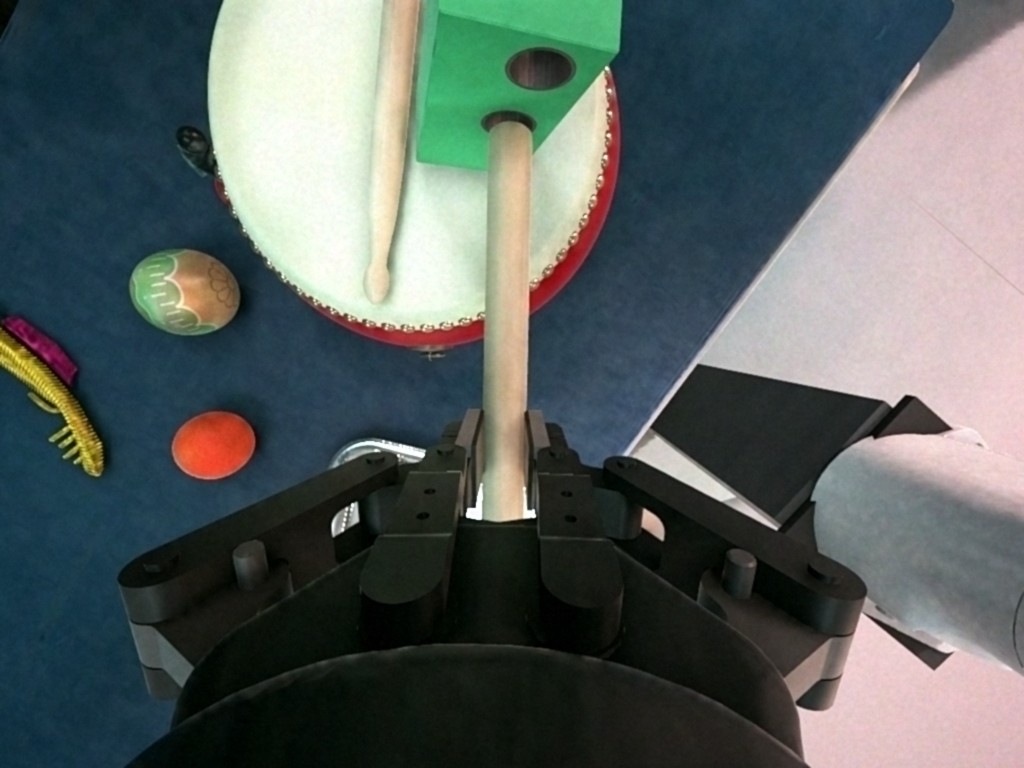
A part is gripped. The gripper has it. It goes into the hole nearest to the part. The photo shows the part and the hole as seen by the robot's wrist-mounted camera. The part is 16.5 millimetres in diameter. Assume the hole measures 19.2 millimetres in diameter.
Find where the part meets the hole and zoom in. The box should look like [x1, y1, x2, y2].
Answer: [440, 50, 670, 280]
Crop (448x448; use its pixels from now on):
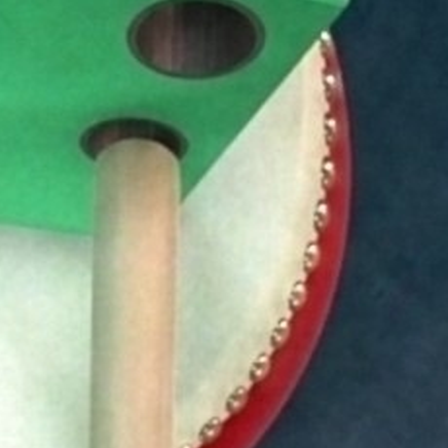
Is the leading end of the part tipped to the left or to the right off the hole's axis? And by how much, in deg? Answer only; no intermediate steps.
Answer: 0°
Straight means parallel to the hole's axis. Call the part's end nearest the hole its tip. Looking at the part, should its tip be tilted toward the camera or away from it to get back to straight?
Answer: toward
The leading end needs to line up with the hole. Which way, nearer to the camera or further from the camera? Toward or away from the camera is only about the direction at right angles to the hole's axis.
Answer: Further
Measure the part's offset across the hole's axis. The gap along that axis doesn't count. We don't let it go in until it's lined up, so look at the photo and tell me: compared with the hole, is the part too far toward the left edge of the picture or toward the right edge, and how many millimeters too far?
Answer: Toward the right edge, 0.7 mm
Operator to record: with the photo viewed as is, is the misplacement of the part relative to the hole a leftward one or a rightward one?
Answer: Rightward
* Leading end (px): (137, 155)
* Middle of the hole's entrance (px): (134, 145)
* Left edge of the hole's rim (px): (86, 144)
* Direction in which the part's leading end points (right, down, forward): [0.02, -1.00, -0.03]
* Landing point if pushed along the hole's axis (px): (137, 126)
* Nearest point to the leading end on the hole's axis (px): (133, 173)
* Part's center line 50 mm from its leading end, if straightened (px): (130, 422)
